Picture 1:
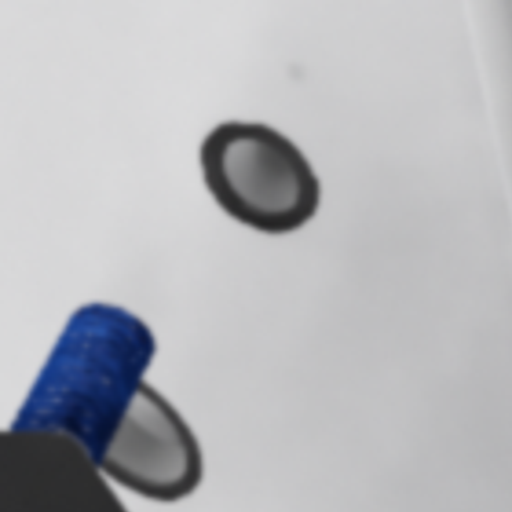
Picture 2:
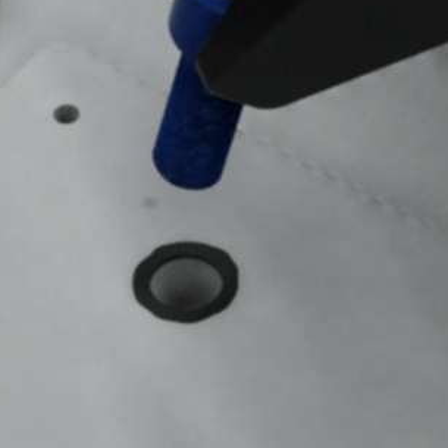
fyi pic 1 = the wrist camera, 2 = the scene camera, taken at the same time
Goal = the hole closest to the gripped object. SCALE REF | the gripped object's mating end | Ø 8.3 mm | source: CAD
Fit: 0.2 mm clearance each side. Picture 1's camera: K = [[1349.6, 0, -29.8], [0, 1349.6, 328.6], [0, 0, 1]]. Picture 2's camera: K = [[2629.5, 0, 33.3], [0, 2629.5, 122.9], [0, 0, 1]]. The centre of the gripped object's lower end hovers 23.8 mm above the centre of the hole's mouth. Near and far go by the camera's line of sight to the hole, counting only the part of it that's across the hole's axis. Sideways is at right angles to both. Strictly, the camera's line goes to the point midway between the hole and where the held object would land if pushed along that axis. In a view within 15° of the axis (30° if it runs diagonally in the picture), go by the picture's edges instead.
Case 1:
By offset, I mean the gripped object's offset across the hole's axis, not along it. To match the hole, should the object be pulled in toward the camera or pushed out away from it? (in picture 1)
Pulled in
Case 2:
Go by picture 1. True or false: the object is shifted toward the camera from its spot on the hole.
False
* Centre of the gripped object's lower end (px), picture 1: (113, 332)
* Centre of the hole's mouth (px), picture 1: (257, 178)
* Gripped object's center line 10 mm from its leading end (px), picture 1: (69, 413)
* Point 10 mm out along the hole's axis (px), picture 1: (203, 233)
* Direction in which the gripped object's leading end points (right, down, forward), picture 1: [0.44, -0.70, 0.57]
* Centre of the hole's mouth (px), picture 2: (186, 281)
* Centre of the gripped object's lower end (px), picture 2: (186, 164)
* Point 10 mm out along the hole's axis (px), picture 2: (184, 227)
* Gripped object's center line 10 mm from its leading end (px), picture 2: (204, 102)
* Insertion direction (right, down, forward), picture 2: [0.06, 0.68, 0.73]
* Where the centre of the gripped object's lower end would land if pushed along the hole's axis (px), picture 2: (190, 297)
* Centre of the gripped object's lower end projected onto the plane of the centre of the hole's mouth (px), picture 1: (247, 195)
